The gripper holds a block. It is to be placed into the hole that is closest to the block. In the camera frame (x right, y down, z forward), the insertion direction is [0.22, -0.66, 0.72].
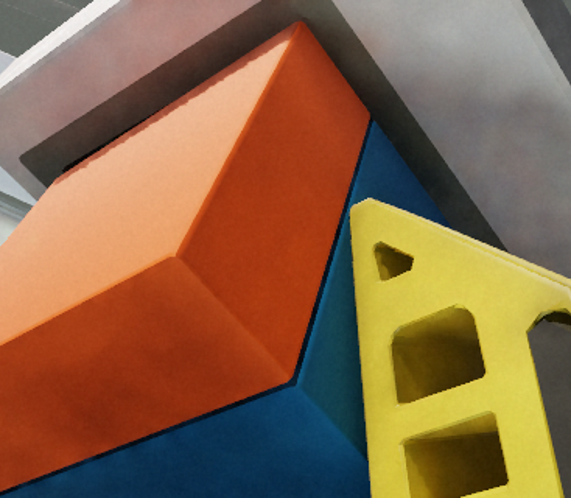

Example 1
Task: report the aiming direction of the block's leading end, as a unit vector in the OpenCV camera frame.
[0.19, -0.60, 0.77]

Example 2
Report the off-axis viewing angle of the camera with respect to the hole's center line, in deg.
44 deg

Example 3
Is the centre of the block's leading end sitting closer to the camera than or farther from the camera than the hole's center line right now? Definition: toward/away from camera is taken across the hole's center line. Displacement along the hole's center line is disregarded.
Closer

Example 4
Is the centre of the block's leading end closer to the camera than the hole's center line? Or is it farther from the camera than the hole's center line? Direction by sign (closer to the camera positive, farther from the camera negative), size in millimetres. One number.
2.7

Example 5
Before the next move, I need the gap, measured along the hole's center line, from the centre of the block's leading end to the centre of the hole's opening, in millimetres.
4.1 mm

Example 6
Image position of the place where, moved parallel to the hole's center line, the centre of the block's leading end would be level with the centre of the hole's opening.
(277, 215)

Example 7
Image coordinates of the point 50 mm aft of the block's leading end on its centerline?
(177, 462)

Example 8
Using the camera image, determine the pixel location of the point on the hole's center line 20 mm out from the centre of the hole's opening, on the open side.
(240, 304)

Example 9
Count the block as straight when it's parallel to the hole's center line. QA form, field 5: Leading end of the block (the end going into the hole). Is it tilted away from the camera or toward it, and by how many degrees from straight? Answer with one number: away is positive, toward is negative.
5°

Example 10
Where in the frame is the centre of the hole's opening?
(272, 225)

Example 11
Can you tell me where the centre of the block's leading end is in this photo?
(271, 230)
